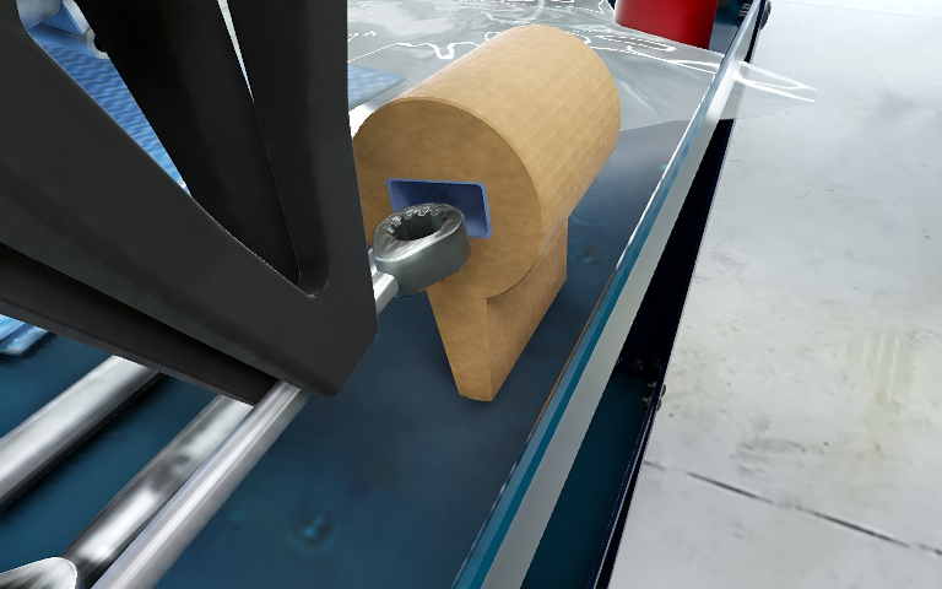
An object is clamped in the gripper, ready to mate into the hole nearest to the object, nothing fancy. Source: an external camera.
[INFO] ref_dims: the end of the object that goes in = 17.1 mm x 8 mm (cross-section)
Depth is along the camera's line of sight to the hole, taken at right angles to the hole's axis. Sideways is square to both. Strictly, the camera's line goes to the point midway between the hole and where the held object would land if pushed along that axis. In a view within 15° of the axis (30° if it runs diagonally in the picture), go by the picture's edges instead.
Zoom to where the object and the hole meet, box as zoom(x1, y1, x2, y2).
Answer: zoom(180, 30, 550, 400)
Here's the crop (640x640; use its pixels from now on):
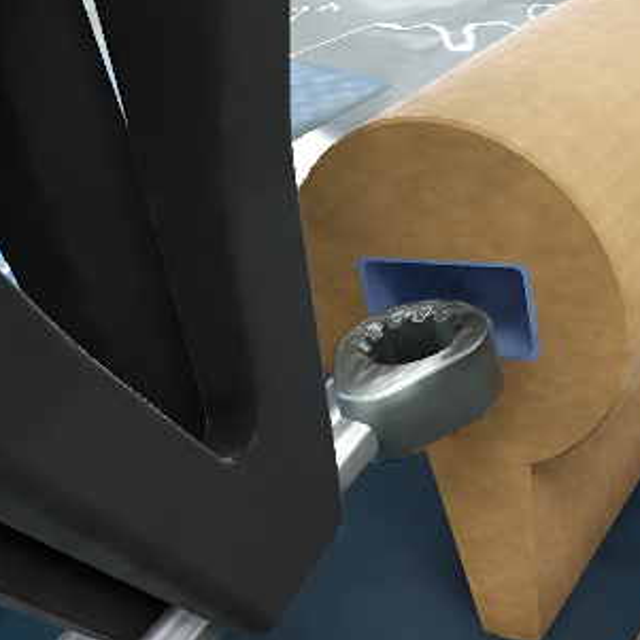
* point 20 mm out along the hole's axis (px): (354, 397)
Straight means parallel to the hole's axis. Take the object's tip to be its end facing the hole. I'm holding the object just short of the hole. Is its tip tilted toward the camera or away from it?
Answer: Toward the camera.
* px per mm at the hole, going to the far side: 7.0
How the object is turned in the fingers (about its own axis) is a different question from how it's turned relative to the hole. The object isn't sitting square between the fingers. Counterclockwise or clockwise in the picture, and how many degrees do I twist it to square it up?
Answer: Counterclockwise, 8°
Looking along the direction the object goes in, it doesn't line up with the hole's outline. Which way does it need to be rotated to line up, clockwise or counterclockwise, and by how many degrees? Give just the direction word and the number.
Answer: clockwise 2
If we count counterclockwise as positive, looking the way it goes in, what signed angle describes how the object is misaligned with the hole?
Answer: 2°
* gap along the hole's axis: 1 mm
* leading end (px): (454, 327)
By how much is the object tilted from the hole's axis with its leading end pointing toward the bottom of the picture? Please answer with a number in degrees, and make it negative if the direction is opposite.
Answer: -3
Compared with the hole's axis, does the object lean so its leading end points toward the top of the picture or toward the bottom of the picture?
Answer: up
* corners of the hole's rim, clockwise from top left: (362, 260), (521, 268), (535, 357), (381, 345)
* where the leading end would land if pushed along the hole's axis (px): (459, 323)
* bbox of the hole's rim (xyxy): [362, 260, 535, 357]
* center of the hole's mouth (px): (447, 308)
